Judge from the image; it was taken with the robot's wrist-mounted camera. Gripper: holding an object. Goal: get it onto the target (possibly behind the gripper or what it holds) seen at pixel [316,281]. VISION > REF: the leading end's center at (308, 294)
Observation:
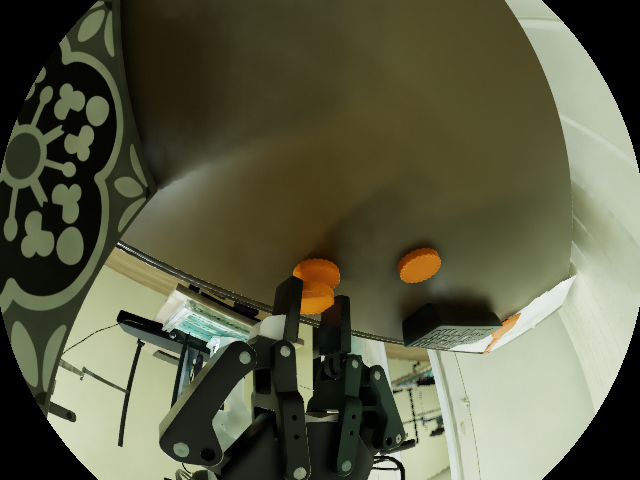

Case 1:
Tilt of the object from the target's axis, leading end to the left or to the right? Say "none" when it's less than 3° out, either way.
none
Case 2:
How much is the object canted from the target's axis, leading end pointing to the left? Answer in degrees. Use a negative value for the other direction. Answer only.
0
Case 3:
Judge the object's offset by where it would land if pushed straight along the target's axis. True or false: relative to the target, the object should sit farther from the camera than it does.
True
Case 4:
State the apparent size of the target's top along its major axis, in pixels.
47 px
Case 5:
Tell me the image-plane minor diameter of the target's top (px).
28 px
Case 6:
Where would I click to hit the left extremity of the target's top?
(292, 281)
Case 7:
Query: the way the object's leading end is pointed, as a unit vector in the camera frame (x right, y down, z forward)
[-0.03, -0.70, 0.71]
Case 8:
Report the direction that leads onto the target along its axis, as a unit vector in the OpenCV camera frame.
[-0.04, -0.69, 0.73]
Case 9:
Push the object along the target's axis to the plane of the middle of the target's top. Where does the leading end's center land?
(308, 279)
